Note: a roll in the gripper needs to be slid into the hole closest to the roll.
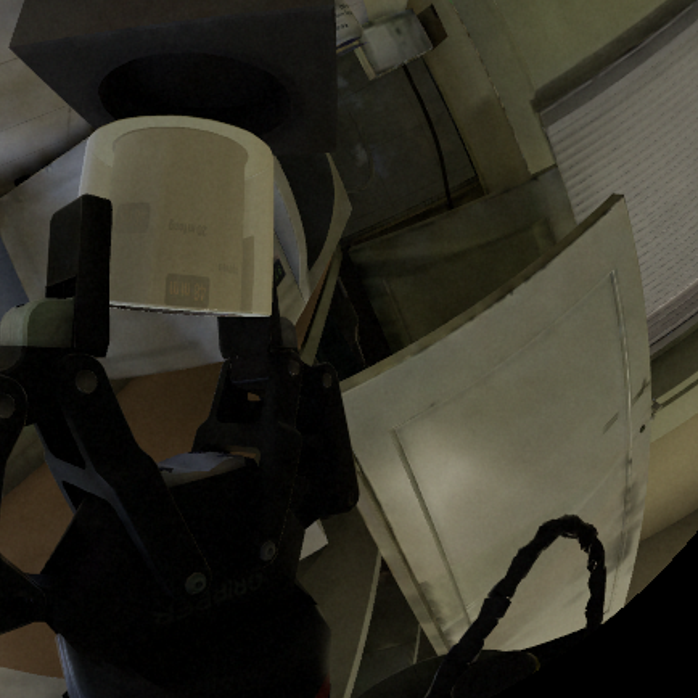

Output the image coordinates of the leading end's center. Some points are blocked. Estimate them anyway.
(180, 155)
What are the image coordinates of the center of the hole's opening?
(194, 106)
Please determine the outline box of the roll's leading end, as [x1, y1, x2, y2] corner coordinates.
[87, 114, 273, 184]
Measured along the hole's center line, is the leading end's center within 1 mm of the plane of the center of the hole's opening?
No
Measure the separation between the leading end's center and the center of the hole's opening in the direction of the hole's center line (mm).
13.4 mm
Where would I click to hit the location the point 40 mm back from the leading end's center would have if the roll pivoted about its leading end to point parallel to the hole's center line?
(169, 284)
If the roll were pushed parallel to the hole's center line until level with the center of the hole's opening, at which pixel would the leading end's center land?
(183, 117)
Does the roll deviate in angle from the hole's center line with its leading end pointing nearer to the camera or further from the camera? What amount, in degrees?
0°
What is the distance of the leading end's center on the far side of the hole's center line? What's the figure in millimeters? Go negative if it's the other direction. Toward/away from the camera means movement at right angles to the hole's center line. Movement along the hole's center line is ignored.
8.2
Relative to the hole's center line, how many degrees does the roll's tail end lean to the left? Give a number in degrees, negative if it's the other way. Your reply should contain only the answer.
0
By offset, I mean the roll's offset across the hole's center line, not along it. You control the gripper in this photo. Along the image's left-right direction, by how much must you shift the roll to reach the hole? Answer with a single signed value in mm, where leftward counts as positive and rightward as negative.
-3.3 mm
